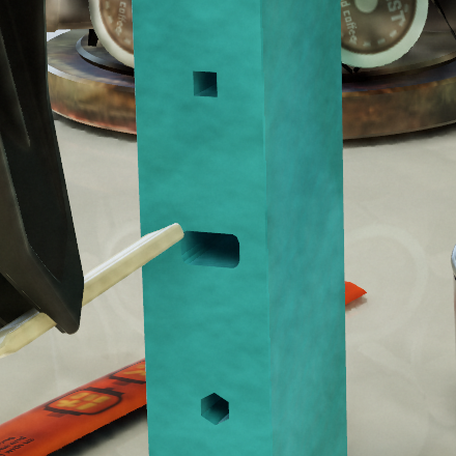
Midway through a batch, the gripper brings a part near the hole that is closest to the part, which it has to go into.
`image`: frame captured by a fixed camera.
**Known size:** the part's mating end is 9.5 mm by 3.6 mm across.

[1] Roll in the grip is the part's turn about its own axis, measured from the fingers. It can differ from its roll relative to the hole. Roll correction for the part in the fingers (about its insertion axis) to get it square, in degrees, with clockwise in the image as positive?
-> 9°
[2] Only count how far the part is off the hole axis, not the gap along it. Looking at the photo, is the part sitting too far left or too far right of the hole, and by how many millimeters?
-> Too far left, 5.8 mm
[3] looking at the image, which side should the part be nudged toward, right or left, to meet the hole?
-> right
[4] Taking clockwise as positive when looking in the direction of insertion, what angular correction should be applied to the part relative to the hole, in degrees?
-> 24°
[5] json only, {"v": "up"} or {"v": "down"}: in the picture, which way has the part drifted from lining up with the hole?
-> {"v": "up"}
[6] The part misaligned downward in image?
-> No
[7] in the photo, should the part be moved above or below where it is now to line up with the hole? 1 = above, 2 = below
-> 2
